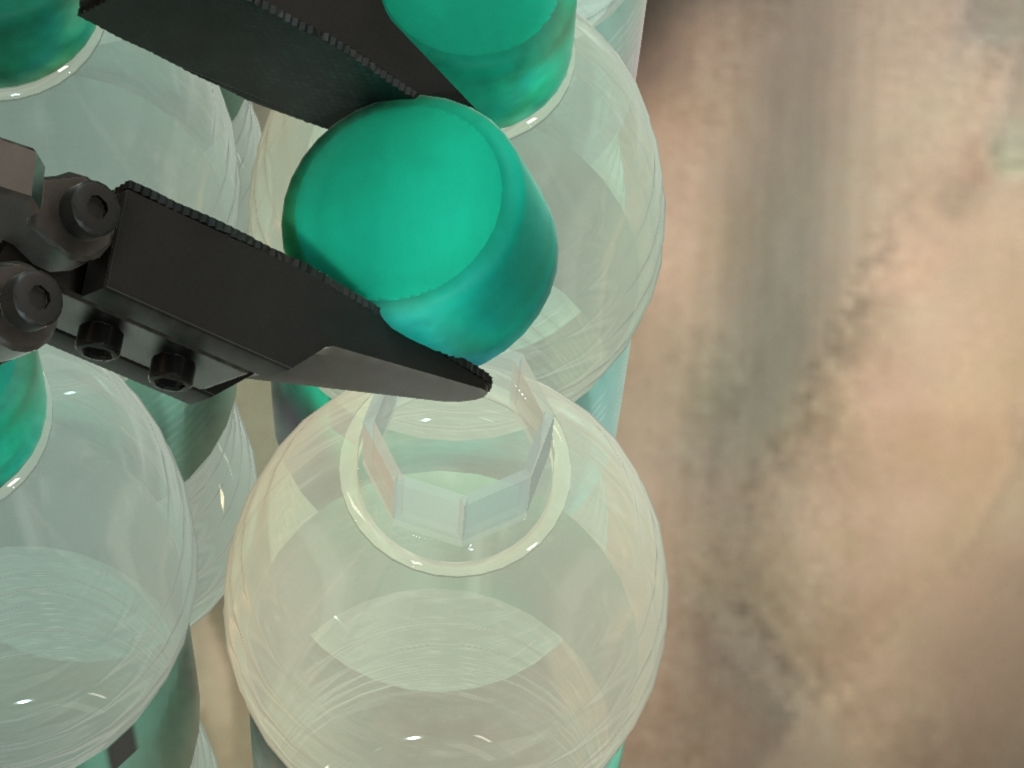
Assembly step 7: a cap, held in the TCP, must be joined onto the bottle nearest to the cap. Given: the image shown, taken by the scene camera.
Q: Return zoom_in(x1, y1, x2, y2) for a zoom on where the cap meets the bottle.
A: zoom_in(100, 0, 690, 590)
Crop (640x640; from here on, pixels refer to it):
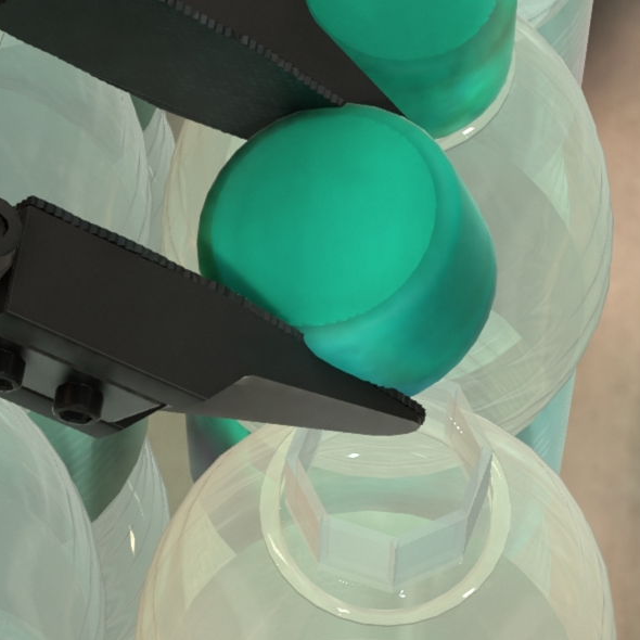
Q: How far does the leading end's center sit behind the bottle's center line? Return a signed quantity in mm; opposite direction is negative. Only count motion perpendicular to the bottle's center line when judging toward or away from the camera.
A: 3.5
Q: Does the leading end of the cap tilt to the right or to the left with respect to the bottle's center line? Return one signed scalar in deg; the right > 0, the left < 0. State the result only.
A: 17
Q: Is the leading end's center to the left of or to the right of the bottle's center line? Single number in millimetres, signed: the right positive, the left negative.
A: -3.8
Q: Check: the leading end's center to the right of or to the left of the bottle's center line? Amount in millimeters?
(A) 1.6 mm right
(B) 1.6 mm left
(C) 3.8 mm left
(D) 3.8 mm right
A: C
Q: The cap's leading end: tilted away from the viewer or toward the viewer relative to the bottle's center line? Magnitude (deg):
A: Away, 2°
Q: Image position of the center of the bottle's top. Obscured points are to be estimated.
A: [389, 452]
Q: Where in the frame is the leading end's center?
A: [367, 287]
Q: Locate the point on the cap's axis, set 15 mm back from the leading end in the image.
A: [329, 230]
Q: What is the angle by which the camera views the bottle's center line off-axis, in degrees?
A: 25°
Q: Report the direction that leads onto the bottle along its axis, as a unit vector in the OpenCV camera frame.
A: [-0.04, 0.42, 0.90]
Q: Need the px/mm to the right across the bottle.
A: 8.1
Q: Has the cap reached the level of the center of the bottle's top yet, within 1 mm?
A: No
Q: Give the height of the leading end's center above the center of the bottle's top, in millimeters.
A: 37.0 mm
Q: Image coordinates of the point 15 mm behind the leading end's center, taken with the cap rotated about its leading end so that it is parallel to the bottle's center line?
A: [370, 225]
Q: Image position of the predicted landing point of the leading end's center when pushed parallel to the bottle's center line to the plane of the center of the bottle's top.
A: [360, 425]
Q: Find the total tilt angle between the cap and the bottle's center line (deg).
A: 17°
